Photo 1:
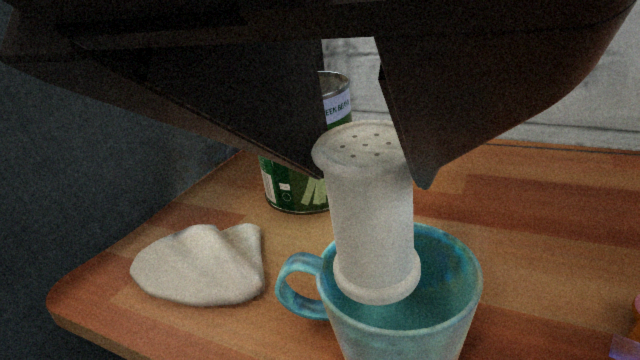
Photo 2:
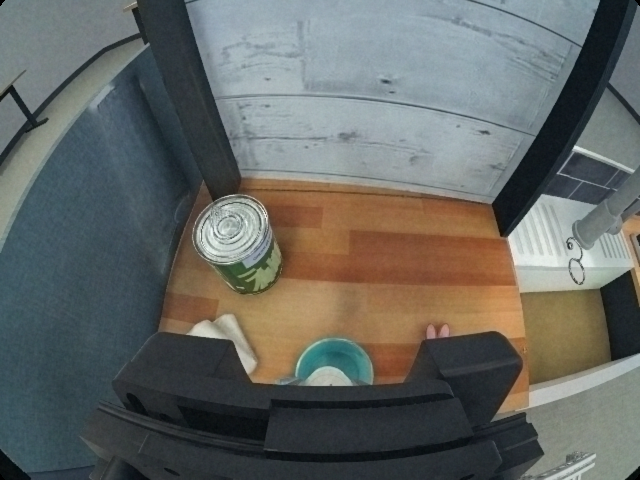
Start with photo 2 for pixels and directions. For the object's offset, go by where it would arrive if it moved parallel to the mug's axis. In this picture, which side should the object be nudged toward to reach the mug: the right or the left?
It should be nudged toward the right.
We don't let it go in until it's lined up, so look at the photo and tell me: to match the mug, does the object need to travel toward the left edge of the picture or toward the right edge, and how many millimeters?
Toward the right edge, 4.9 mm
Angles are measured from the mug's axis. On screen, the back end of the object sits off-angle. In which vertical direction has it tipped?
Down
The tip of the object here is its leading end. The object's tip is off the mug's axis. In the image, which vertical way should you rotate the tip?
Down
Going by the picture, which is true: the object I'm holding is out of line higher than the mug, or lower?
lower
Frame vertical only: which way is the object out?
Toward the bottom
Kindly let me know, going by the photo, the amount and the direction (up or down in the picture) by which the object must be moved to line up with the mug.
Up, 8.0 mm
